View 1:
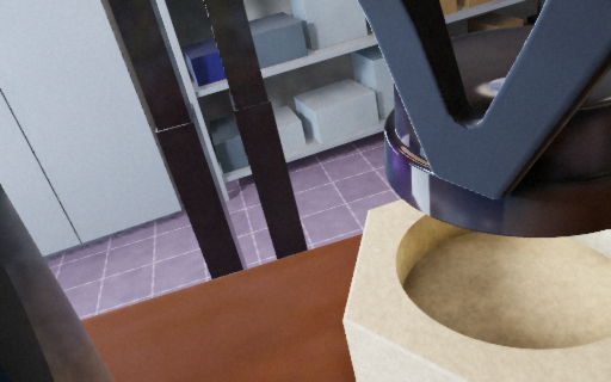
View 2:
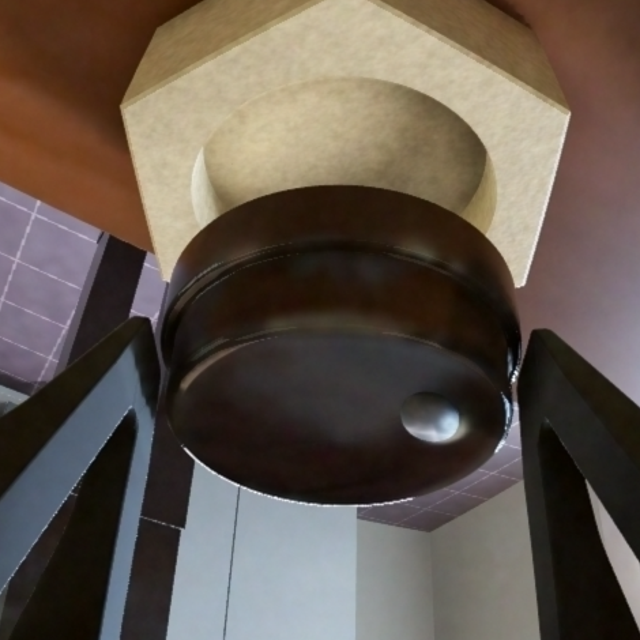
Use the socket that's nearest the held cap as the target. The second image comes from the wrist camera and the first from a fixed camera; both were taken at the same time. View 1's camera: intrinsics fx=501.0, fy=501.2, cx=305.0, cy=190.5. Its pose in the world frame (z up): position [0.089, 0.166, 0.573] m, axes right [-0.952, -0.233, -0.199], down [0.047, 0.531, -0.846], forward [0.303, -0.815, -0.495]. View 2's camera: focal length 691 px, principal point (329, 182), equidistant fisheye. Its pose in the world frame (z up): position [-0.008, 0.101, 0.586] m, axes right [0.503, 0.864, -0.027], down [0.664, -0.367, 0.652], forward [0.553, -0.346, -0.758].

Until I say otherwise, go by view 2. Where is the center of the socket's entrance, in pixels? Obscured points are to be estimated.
(344, 207)
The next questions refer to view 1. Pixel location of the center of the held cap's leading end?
(515, 157)
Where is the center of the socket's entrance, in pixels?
(515, 255)
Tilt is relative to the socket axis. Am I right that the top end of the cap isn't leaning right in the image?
No
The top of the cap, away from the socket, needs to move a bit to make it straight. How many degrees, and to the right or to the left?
3° to the left
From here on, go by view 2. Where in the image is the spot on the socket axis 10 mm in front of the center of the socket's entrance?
(343, 241)
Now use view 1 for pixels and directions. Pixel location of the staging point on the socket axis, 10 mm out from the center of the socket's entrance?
(515, 225)
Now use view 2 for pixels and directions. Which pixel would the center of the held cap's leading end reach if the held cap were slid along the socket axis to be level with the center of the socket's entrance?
(343, 208)
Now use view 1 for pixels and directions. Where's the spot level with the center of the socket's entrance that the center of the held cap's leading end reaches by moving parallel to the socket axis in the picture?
(514, 255)
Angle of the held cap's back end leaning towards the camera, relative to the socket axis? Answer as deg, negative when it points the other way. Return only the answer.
1
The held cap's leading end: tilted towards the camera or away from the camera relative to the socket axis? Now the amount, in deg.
away, 1 degree
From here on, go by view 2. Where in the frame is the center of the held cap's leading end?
(341, 322)
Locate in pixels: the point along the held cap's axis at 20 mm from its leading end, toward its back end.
(338, 416)
